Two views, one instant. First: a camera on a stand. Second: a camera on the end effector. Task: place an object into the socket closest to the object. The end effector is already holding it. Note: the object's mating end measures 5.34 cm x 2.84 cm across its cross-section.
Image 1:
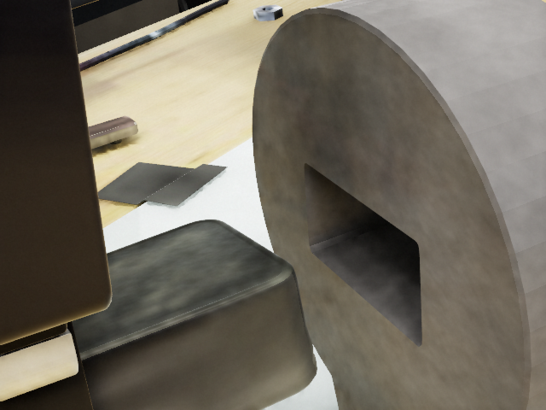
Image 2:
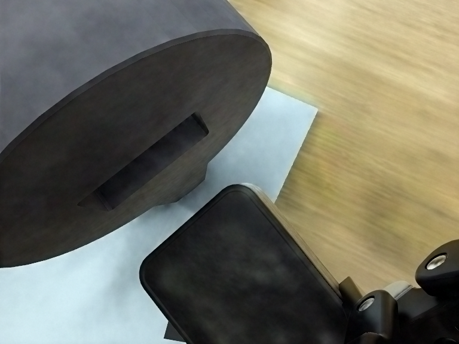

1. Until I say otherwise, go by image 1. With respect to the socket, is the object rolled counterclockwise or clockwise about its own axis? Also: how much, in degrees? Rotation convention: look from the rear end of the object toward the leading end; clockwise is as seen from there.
Counterclockwise, 10°
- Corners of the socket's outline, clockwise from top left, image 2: (73, 207), (199, 108), (209, 133), (110, 211)
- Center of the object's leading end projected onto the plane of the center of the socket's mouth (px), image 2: (152, 165)
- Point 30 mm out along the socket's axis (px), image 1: (256, 286)
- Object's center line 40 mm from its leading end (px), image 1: (119, 349)
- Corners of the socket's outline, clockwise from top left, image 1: (302, 160), (421, 245), (421, 349), (309, 250)
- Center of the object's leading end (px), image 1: (269, 288)
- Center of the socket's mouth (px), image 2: (150, 165)
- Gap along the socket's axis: 26.8 mm
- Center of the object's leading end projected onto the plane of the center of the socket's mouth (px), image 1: (358, 254)
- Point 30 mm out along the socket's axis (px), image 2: (196, 225)
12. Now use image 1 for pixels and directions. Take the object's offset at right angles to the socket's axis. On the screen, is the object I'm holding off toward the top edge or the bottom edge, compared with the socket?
bottom
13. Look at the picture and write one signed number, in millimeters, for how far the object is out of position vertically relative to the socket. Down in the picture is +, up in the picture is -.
+1.6 mm
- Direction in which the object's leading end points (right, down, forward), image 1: [0.87, -0.32, 0.38]
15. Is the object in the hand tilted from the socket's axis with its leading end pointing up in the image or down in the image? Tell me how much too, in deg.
Up, 1°
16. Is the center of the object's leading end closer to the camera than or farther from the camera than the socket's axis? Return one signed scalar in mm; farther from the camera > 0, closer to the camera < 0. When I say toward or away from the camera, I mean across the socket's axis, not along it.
+0.7
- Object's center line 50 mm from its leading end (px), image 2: (279, 324)
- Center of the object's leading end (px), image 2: (192, 218)
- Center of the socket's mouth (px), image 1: (357, 248)
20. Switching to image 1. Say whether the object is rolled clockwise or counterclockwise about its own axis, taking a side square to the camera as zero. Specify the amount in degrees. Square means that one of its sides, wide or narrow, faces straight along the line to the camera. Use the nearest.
Clockwise, 28°
